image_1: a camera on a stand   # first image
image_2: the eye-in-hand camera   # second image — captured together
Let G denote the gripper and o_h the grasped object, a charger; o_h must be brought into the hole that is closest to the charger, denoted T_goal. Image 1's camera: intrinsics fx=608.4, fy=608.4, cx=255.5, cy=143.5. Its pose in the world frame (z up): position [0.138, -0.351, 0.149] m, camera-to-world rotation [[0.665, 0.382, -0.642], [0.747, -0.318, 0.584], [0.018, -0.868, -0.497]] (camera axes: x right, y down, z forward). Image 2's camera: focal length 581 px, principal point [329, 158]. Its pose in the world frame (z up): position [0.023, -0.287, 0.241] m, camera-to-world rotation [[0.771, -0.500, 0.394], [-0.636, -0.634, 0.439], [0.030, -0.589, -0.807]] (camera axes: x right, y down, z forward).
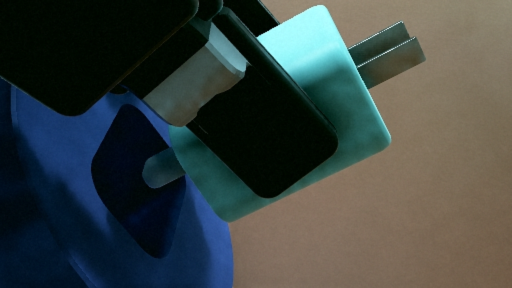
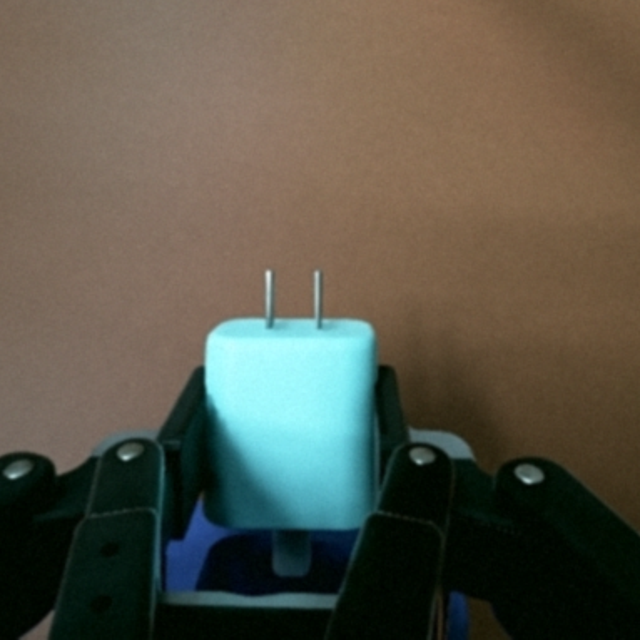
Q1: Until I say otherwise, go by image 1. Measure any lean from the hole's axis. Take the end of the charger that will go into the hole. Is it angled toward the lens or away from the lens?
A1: Toward the lens
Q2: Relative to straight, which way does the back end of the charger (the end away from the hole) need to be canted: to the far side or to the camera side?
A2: Camera side
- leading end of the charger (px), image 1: [146, 176]
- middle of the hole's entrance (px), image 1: [144, 176]
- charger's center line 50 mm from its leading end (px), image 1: [320, 87]
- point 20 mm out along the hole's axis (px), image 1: [208, 142]
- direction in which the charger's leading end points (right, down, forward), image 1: [-0.87, 0.44, 0.20]
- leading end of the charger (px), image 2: [291, 572]
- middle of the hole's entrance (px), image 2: [290, 575]
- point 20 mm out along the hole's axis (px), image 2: [297, 492]
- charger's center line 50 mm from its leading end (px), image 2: [293, 366]
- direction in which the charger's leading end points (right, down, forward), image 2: [-0.01, 0.99, -0.11]
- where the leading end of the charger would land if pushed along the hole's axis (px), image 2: [291, 575]
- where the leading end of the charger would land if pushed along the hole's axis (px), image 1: [145, 177]
